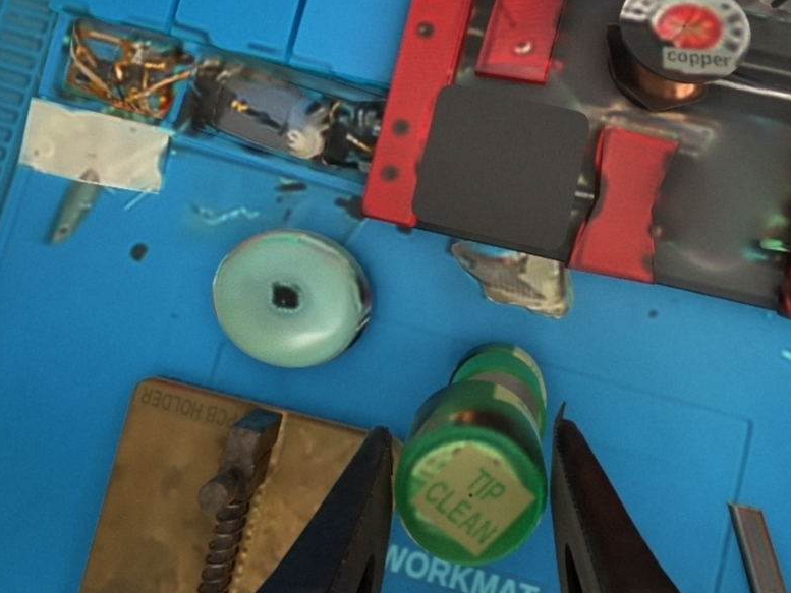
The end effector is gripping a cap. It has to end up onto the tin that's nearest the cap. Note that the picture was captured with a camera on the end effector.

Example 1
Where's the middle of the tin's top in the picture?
(494, 419)
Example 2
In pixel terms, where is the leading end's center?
(473, 446)
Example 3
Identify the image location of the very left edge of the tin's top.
(442, 411)
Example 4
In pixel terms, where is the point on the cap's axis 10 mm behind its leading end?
(471, 472)
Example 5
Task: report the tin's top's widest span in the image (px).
108
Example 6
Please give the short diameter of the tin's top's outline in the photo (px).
103
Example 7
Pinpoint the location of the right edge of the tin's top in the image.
(546, 426)
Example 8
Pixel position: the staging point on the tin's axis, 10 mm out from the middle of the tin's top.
(493, 436)
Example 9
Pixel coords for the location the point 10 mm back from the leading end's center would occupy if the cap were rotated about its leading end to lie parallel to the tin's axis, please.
(469, 469)
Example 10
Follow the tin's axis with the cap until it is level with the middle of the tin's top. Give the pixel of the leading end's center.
(477, 421)
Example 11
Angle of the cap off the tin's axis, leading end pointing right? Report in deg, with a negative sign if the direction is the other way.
-3
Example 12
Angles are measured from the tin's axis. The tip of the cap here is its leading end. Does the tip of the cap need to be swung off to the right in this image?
Yes.
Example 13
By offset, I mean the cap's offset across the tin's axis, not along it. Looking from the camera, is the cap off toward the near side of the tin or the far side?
Far side
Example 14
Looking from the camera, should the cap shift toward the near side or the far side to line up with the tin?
Near side
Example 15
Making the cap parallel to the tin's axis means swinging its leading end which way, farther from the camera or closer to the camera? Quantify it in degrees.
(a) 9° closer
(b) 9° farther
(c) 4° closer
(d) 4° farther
d
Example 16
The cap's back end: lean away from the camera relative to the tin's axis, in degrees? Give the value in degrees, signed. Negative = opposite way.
+4
